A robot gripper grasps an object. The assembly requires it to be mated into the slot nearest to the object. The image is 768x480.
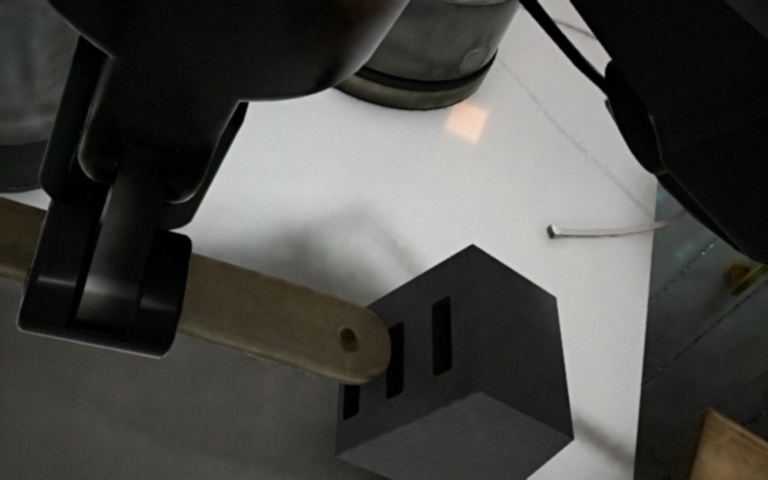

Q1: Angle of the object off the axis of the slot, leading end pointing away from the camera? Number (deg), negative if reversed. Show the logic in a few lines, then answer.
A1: If it were straight, the object would be seen about 54° from end-on
It's seen about 62° from end-on
Its back end leans 62 - 54 = 8° away from the camera, so its leading end points towards the camera
Answer: -8
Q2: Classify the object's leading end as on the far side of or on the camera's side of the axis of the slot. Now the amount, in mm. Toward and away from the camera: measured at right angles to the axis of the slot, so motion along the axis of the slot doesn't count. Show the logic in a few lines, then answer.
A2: Leading end at (386, 354), slot at (395, 359)
Gap along the axis ≈ 4.6 mm
Pushed straight in, it lands at (395, 358)
Its miss has a component of 0.4 px towards the camera
Scale that way ≈ 1.65 px/mm
Offset = 0.4 / 1.65 = 0.2 mm
Answer: Camera's side, 0.2 mm
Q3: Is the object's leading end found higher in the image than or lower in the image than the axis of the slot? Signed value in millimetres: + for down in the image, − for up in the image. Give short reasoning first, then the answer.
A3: Leading end at (386, 354), slot at (395, 359)
Gap along the axis ≈ 4.6 mm
Pushed straight in, it lands at (395, 358)
Its miss has a component of 0.9 px up in the image
Scale that way ≈ 2.79 px/mm
Offset = 0.9 / 2.79 = 0.3 mm
Answer: -0.3
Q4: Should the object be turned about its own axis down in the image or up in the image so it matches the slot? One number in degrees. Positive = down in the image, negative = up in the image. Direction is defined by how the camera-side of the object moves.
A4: -4
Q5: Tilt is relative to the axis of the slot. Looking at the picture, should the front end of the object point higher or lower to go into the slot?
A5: lower
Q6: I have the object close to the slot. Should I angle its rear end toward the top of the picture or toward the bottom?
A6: Top
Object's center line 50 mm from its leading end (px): (259, 315)
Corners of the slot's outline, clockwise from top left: (387, 329), (404, 320), (403, 392), (385, 400)
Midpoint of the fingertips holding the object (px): (81, 263)
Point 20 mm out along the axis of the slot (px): (353, 338)
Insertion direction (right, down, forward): [0.73, 0.44, 0.53]
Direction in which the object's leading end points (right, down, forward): [0.84, 0.31, 0.44]
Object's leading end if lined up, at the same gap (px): (385, 354)
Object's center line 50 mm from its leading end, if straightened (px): (275, 298)
